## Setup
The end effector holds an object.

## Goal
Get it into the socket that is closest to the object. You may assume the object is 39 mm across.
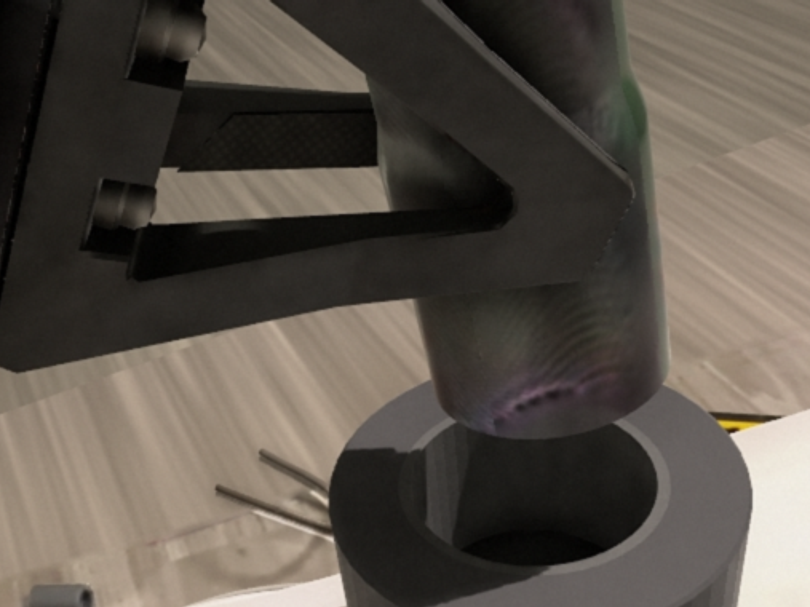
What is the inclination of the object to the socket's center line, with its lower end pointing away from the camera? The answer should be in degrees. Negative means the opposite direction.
-2
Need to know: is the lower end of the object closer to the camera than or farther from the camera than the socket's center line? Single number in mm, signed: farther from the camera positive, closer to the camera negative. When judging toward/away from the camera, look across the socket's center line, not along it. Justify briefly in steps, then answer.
Lower end at (548, 368), socket at (530, 479)
Gap along the axis ≈ 25.5 mm
Pushed straight in, it lands at (549, 479)
Its miss has a component of 0.4 px closer to the camera
Scale that way ≈ 3.71 px/mm
Offset = 0.4 / 3.71 = 0.1 mm
Answer: -0.1
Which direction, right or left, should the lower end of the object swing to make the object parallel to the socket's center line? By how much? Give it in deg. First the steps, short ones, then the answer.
Lower end at (548, 368)
50 mm back along its center line: (498, 84)
If it were straight, that would be at (544, 82)
The difference has a component of 46.3 px left
At about 7.34 px/mm, that's 46.3 / 7.34 = 6.3 mm
Its tail end leans asin(6.3 / 50) = 7° that way, so its lower end points right
Answer: 7° left
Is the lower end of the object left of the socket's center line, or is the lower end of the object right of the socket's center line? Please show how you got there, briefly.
Lower end at (548, 368), socket at (530, 479)
Gap along the axis ≈ 25.5 mm
Pushed straight in, it lands at (549, 479)
Its miss has a component of 19.4 px right
Scale that way ≈ 5.61 px/mm
Offset = 19.4 / 5.61 = 3.5 mm
Answer: right
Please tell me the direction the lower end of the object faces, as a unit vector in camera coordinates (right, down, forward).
[0.29, 0.76, 0.58]
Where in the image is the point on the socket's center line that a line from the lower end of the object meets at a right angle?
(527, 369)
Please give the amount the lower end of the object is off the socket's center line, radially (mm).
3.5
